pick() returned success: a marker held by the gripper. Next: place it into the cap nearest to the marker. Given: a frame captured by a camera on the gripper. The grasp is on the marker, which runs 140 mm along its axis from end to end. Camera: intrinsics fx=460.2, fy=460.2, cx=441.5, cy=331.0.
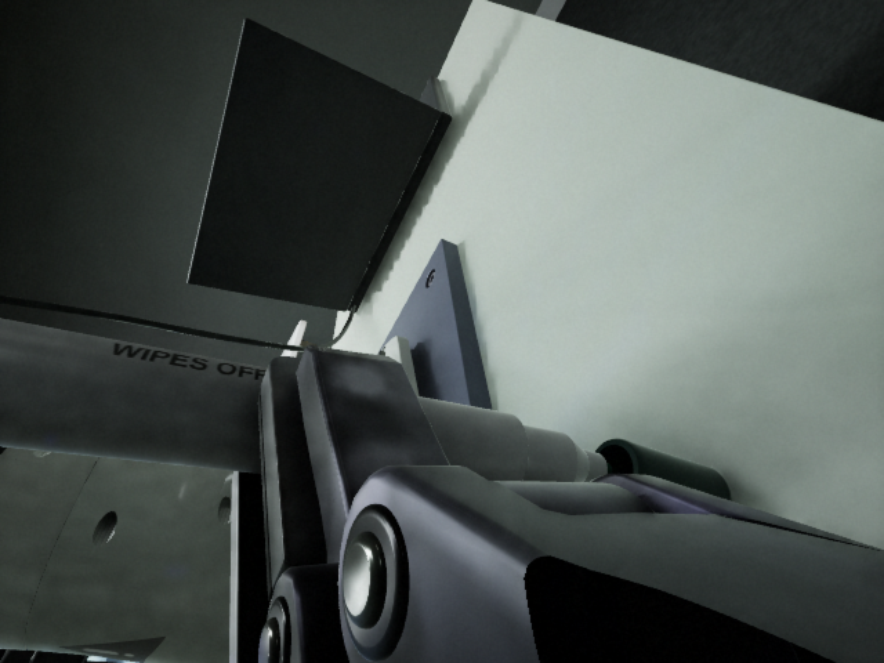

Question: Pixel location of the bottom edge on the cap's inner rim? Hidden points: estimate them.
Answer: [606, 500]

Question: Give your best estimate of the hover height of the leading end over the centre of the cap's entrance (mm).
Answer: 7 mm

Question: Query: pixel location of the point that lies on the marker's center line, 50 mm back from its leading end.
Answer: [416, 441]

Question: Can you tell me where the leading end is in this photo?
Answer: [609, 470]

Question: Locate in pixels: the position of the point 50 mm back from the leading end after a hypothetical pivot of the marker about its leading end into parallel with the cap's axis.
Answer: [416, 418]

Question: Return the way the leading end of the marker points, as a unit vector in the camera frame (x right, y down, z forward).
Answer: [0.89, 0.23, 0.40]

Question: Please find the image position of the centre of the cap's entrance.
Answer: [611, 472]

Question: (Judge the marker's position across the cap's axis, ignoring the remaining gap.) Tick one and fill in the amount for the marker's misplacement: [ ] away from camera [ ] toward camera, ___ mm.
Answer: Toward camera, 6 mm

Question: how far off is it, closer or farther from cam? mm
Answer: closer, 6 mm

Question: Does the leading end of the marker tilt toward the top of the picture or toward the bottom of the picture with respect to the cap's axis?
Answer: Up

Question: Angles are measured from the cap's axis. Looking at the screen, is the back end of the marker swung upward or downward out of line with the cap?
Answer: downward

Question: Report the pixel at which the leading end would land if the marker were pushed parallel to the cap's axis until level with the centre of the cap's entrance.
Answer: [630, 476]

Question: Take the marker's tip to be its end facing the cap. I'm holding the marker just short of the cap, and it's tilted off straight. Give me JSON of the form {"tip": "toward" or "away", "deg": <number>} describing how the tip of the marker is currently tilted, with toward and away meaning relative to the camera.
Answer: {"tip": "away", "deg": 3}

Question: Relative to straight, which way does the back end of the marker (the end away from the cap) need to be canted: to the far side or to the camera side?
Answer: Far side

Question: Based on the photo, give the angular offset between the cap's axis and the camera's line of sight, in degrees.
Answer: 47 degrees

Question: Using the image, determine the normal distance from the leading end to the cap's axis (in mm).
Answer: 6 mm
